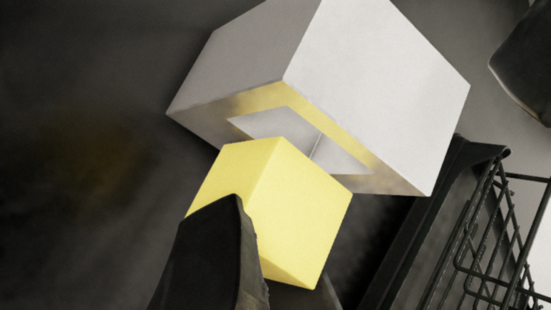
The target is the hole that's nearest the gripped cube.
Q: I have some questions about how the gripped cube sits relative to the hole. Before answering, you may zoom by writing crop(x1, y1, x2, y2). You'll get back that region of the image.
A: crop(190, 60, 440, 310)
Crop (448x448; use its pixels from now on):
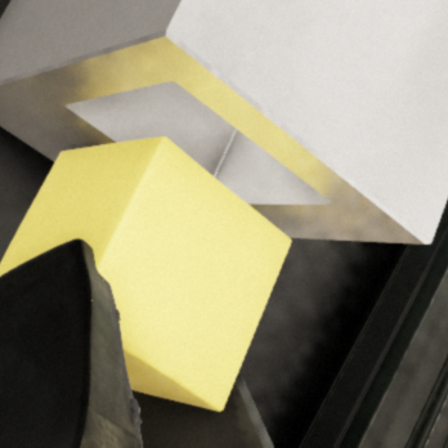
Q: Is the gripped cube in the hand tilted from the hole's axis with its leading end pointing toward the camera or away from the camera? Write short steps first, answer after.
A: If it were straight, the gripped cube would be seen about 73° from end-on
It's seen about 70° from end-on
Its rear end leans 73 - 70 = 3° toward the camera, so its leading end points away from the camera
Answer: away
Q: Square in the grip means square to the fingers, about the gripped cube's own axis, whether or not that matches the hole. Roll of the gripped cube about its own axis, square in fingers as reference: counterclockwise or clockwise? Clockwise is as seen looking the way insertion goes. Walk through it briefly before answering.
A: Across its leading end, its midline runs from [108, 141] to [233, 239]
Square in the fingers, that would run from [119, 140] to [222, 238]
So it's rolled about 10° counterclockwise
Answer: counterclockwise
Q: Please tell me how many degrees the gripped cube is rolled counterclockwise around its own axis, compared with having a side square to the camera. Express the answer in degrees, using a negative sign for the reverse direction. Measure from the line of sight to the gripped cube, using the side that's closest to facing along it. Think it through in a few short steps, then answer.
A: Across its leading end, its midline runs from [108, 141] to [233, 239]
Square to the camera, that would run from [91, 153] to [256, 232]
So it's rolled about 33° clockwise
Answer: -33
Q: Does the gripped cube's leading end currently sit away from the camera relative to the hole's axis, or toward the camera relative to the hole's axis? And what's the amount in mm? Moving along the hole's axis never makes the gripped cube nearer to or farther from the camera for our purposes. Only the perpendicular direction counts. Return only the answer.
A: away, 13.5 mm
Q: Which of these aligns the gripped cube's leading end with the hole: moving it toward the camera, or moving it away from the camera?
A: toward
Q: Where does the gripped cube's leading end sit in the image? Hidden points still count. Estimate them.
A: [174, 192]
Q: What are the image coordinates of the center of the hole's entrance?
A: [192, 152]
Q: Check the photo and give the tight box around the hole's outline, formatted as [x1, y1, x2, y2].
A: [62, 80, 334, 204]
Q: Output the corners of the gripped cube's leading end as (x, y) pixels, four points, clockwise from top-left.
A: [60, 148], [166, 132], [296, 240], [179, 238]
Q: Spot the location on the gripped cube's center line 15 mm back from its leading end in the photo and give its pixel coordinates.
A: [140, 261]
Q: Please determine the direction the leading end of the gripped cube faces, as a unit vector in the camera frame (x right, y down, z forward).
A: [0.41, -0.84, 0.36]
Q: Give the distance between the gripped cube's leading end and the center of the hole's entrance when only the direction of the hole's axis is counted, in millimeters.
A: 4.1 mm
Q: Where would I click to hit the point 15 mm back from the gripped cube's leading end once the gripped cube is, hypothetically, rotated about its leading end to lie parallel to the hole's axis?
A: [140, 262]
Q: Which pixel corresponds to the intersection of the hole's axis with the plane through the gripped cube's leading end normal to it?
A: [182, 172]
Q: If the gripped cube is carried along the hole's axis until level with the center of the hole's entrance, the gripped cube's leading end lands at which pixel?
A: [182, 174]
